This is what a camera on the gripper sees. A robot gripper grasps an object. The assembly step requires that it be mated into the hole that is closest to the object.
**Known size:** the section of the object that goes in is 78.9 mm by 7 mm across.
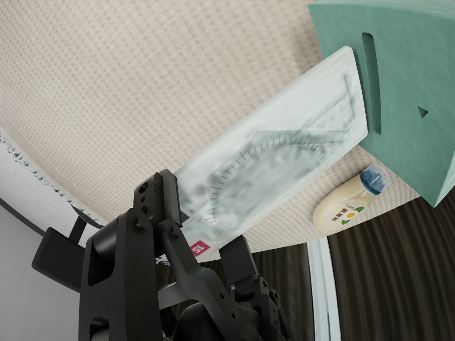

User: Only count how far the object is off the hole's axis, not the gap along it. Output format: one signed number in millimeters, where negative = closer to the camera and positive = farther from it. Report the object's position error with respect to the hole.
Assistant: 8.4
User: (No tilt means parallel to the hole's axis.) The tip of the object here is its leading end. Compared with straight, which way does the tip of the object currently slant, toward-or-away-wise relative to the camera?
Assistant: Toward the camera
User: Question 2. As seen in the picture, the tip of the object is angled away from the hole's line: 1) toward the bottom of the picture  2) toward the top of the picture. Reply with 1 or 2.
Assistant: 2
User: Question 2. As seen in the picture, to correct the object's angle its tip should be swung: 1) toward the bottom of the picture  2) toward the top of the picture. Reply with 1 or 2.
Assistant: 1
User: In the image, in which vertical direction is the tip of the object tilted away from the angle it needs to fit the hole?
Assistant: Up
